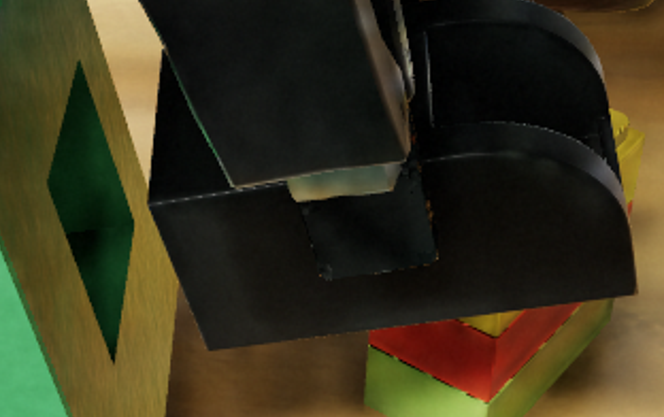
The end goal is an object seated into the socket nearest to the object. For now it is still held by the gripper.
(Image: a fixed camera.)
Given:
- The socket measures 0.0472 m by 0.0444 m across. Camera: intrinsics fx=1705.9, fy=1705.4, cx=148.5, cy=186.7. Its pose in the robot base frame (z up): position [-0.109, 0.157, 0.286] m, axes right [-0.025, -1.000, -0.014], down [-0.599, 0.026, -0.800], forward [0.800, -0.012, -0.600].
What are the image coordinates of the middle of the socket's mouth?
(94, 205)

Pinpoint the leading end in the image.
(182, 195)

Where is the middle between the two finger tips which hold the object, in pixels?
(381, 175)

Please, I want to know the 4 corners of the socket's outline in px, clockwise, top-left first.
(75, 46), (134, 223), (115, 369), (47, 185)

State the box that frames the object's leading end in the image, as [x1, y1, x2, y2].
[146, 36, 212, 354]

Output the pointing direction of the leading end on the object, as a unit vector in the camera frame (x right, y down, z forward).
[-0.96, 0.13, 0.23]

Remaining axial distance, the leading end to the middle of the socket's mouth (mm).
17.7 mm

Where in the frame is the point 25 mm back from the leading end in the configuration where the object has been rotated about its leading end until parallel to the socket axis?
(308, 177)

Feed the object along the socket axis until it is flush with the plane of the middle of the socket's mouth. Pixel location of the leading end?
(94, 208)

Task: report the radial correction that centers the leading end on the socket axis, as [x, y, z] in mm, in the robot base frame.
[0.7, 0.0, 0.2]

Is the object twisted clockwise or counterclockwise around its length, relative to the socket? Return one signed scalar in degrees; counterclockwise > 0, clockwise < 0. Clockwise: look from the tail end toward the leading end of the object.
10

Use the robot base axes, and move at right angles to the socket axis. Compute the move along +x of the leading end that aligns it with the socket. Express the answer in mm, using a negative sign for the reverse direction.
0.7

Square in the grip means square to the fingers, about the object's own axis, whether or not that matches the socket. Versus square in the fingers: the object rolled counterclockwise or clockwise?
Counterclockwise

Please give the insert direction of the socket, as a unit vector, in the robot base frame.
[0.11, 0.97, -0.23]

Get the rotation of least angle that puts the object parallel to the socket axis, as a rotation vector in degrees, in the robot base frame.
[0, 0, 1]
